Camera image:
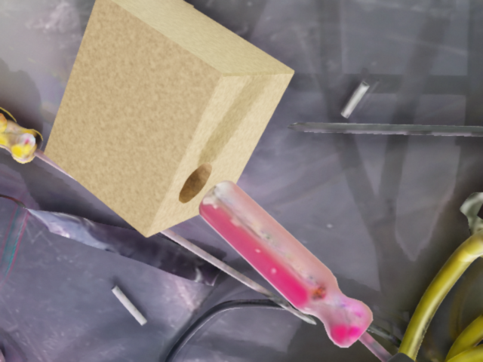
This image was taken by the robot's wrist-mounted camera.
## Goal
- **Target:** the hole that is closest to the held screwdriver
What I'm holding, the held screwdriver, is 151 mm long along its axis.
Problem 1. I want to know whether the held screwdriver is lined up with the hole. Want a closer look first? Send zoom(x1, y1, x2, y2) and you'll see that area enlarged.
zoom(140, 82, 420, 362)
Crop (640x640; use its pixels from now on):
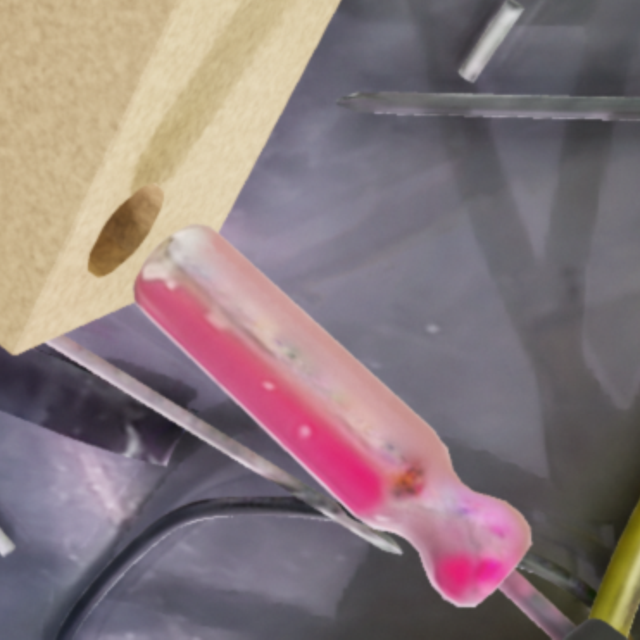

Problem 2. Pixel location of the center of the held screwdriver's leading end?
[159, 252]

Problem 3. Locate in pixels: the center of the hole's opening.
[126, 230]

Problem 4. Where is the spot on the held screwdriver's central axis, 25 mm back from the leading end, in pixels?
[278, 364]

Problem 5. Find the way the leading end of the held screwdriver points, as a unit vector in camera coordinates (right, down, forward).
[-0.71, -0.64, 0.29]

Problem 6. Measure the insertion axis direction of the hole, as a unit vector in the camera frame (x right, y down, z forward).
[-0.77, -0.56, 0.30]

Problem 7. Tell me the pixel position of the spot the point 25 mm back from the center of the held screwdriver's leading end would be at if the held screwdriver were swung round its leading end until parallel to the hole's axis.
[289, 350]

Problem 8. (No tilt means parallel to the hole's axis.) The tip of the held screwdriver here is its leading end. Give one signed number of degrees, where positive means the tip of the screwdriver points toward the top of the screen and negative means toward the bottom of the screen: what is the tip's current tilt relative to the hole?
5.9

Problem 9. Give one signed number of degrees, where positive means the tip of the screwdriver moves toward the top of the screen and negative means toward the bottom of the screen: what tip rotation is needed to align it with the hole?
-5.9

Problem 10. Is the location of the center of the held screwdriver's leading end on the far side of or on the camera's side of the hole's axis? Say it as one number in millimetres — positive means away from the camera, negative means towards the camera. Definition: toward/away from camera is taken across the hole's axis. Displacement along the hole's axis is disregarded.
-5.0
